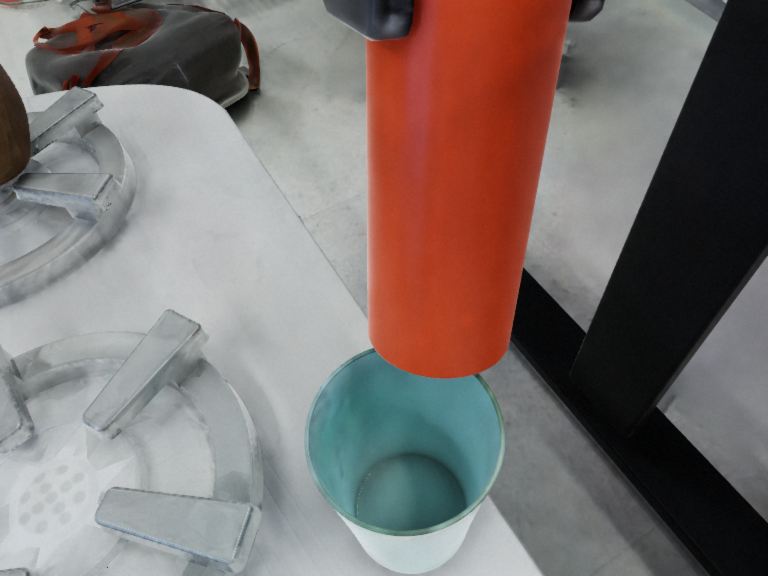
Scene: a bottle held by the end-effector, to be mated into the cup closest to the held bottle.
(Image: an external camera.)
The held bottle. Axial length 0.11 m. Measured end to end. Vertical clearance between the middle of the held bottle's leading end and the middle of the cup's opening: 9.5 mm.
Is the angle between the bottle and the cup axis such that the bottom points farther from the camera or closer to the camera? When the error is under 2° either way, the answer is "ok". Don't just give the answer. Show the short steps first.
If it were straight, the bottle would be seen about 32° from end-on
It's seen about 52° from end-on
Its back end leans 52 - 32 = 20° farther from the camera, so its bottom points closer to the camera
Answer: Closer

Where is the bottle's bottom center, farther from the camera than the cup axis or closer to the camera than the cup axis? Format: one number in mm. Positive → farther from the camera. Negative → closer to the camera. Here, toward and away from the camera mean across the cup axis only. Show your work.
Bottom at [437, 332], cup at [403, 429]
Gap along the axis ≈ 9.5 mm
Pushed straight in, it lands at [437, 352]
Its miss has a component of 76.2 px farther from the camera
Scale that way ≈ 3.7 px/mm
Offset = 76.2 / 3.7 = 20.6 mm
Answer: 20.6

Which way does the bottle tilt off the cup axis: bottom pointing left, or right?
Left

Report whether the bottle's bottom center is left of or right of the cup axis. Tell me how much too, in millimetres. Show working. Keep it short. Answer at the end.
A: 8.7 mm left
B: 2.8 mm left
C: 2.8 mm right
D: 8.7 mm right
Bottom at [437, 332], cup at [403, 429]
Gap along the axis ≈ 9.5 mm
Pushed straight in, it lands at [437, 352]
Its miss has a component of 35.3 px right
Scale that way ≈ 4.08 px/mm
Offset = 35.3 / 4.08 = 8.7 mm
Answer: D

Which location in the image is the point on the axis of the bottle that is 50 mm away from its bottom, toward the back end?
[455, 129]

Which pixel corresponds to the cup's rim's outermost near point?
[403, 530]

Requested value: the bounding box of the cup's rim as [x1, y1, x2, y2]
[309, 346, 500, 530]

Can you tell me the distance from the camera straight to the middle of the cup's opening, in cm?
13.9 cm

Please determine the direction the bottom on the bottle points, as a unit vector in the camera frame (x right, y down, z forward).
[-0.02, 0.83, 0.55]

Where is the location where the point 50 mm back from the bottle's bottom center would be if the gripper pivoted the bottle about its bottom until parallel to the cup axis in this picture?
[442, 178]
